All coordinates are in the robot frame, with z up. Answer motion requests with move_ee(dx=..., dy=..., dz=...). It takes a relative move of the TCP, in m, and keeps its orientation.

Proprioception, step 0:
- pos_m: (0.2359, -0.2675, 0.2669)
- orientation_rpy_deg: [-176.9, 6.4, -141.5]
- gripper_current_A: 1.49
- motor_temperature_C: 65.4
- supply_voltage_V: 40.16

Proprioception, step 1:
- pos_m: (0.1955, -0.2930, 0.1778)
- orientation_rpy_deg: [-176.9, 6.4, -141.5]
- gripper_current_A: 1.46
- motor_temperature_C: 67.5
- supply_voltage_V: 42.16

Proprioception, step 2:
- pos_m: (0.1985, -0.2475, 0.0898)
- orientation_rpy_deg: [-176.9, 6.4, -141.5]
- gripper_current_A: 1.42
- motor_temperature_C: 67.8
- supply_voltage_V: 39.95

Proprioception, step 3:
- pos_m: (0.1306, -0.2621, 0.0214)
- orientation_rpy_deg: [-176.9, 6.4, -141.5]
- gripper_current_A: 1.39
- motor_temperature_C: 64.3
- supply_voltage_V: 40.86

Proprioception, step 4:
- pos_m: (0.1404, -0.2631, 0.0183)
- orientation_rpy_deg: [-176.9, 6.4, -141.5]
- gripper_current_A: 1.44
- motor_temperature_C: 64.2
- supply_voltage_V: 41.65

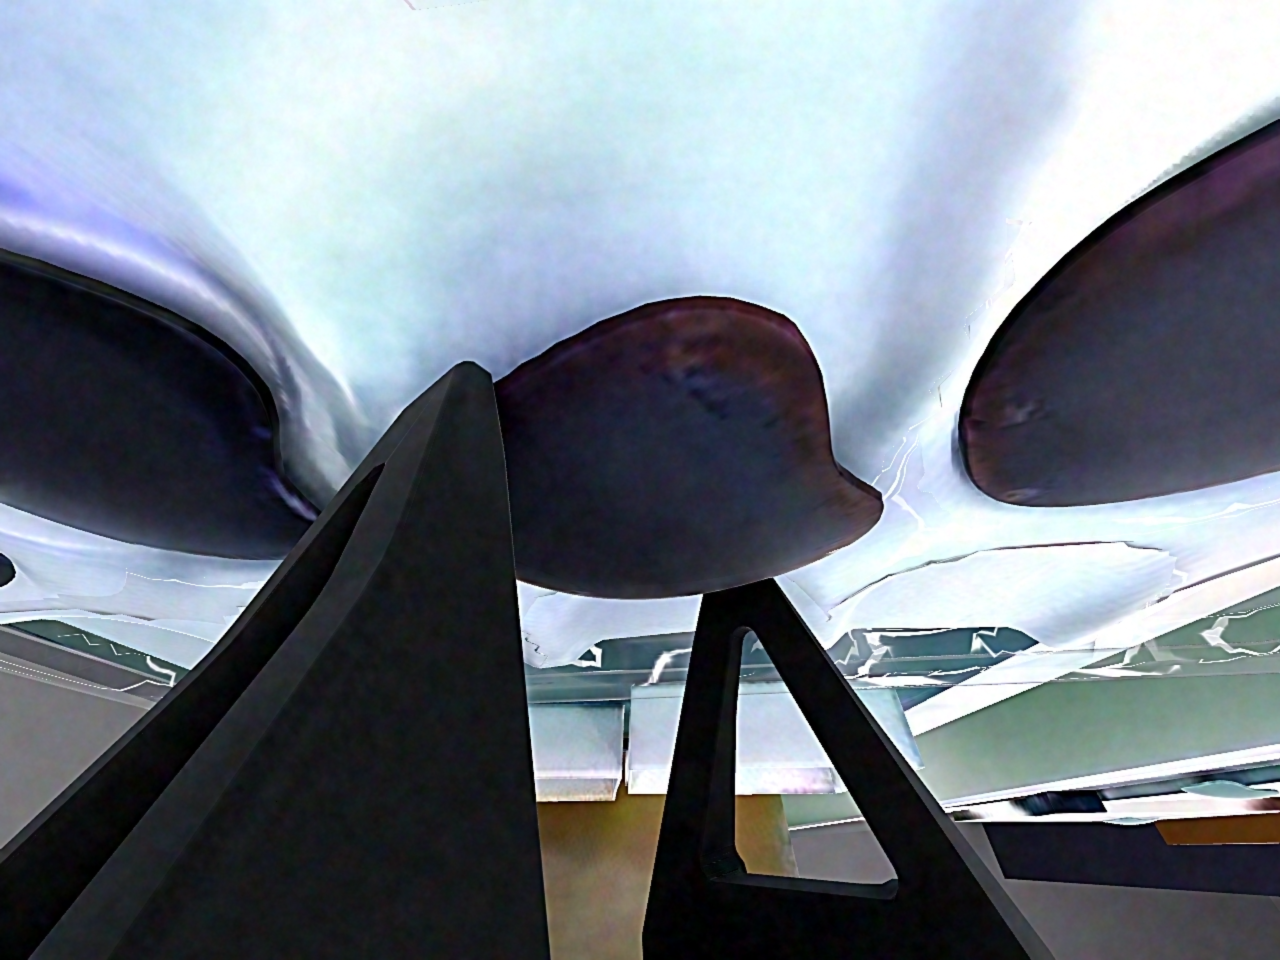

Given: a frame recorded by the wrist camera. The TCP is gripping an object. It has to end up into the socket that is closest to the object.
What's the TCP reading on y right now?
-0.2631
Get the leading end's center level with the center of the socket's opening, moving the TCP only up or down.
move_ee(dx=0.0000, dy=0.0000, dz=-0.0076)
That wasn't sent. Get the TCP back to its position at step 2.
move_ee(dx=0.0581, dy=0.0156, dz=0.0715)
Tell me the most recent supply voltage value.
41.65 V
